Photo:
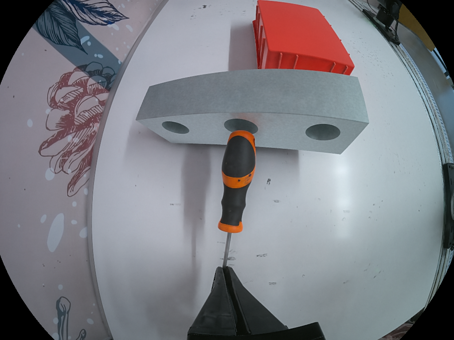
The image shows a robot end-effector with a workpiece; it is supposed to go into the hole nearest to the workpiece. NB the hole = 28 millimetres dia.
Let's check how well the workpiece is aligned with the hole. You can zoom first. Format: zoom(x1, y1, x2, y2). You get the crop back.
zoom(170, 100, 340, 270)
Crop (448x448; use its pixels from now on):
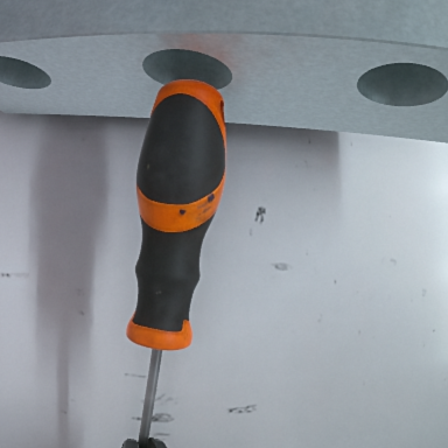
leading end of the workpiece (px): (192, 82)
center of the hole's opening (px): (187, 72)
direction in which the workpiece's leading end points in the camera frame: [0.14, -0.99, 0.05]
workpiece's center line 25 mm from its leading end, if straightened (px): (180, 159)

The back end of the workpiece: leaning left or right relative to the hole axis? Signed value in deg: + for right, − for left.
+2

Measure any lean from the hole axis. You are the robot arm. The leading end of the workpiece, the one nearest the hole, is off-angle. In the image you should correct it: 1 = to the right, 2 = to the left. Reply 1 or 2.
1

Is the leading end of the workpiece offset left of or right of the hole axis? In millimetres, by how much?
2 mm right

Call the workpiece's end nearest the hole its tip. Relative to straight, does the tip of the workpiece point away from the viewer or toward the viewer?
toward

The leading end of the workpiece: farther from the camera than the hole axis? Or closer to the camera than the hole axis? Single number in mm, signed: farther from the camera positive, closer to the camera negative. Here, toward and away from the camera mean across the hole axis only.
+4

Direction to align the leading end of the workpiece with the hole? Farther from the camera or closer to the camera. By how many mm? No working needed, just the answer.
4 mm closer
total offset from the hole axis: 4 mm
